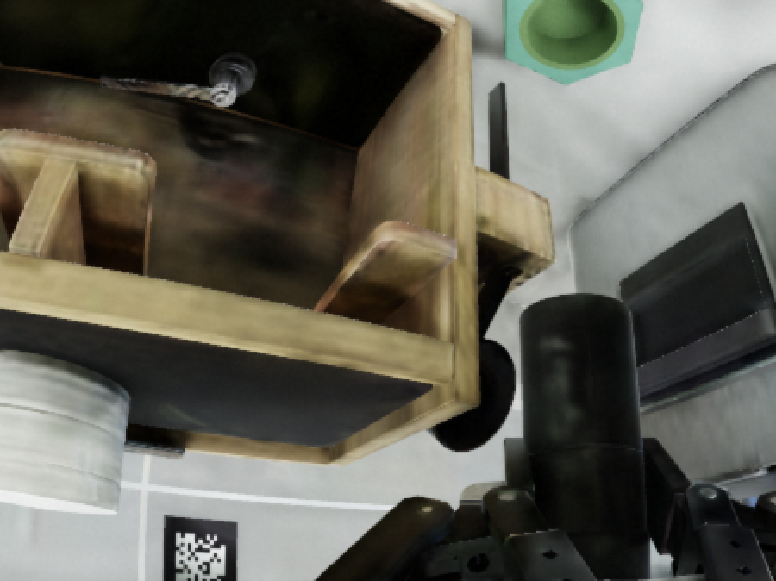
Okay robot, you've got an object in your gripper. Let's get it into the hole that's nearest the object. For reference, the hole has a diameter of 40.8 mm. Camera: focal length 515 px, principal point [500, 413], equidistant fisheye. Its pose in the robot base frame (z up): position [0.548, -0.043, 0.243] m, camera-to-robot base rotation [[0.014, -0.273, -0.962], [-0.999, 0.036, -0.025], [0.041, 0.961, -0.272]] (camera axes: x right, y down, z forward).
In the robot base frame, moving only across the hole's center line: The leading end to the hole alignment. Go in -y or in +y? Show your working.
Move right ≈ 18.0 mm, along [0.25, -0.97, 0.00]
Move away from the camera ≈ -20.4 mm, along [-0.97, -0.25, 0.00]
y: 18.0 × -0.97 + -20.4 × -0.25 = -12.4 mm
Final answer: -y

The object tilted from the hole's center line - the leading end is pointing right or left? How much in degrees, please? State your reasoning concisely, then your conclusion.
Leading end at [575, 317]
50 mm back along its center line: [583, 467]
If it were straight, that would be at [589, 465]
The difference has a component of 6.0 px left
At about 3.24 px/mm, that's 6.0 / 3.24 = 1.9 mm
Its rear end leans asin(1.9 / 50) = 2° that way, so its leading end points right
Final answer: 2° right

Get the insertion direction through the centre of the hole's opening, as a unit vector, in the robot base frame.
[0.00, 0.00, -1.00]

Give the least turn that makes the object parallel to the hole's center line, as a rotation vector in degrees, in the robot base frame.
[1, 3, 0]

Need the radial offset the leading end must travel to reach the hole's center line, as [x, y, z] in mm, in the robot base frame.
[24.2, -12.3, 0.0]

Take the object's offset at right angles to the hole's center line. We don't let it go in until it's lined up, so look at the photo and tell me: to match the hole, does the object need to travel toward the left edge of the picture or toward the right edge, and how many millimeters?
Toward the right edge, 18.0 mm

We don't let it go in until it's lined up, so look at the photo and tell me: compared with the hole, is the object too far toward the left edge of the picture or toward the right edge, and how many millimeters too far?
Toward the left edge, 18.0 mm

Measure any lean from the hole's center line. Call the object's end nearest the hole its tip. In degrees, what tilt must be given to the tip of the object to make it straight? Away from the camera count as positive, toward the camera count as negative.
+2°

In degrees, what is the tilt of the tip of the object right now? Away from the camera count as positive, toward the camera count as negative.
-2°

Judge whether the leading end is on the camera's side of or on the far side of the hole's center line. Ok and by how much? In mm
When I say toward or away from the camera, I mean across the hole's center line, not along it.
20.4 mm to the far side

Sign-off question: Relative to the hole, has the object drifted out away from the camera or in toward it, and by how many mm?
Out away from the camera, 20.4 mm

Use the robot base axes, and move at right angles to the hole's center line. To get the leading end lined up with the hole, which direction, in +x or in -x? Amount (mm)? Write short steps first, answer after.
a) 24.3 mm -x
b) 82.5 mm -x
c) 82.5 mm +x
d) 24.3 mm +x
Move right ≈ 18.0 mm, along [0.25, -0.97, 0.00]
Move away from the camera ≈ -20.4 mm, along [-0.97, -0.25, 0.00]
x: 18.0 × 0.25 + -20.4 × -0.97 = 24.3 mm
Final answer: d
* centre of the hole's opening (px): [572, 30]
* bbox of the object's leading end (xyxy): [519, 292, 630, 337]
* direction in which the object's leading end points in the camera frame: [-0.02, -0.97, 0.23]
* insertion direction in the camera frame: [-0.04, -0.96, 0.27]
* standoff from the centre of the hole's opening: 135.3 mm
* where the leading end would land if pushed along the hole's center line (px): [541, 69]
